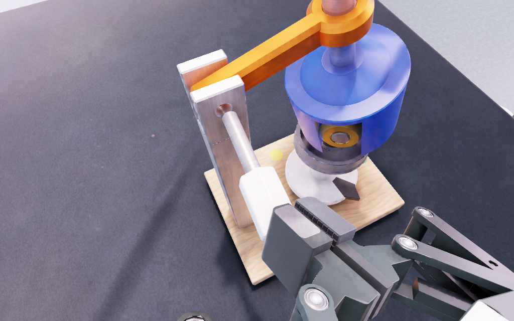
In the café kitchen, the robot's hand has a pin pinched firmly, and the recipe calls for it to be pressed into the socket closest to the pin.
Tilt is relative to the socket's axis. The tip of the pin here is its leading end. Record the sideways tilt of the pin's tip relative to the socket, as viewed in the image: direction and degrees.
Right, 4°

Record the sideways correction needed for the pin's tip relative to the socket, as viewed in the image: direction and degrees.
Left, 4°

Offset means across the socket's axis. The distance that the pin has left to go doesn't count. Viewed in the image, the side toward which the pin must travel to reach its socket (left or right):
Left

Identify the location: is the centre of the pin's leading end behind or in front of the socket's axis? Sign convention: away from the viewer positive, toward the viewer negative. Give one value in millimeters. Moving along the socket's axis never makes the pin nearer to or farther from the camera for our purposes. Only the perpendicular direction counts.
-0.1

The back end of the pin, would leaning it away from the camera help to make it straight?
No
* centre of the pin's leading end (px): (228, 114)
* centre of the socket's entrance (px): (223, 110)
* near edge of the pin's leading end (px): (226, 110)
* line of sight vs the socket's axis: 51 degrees
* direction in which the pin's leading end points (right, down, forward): [-0.38, -0.83, 0.40]
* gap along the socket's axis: 3.2 mm
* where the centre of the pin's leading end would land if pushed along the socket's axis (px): (225, 109)
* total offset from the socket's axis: 0.7 mm
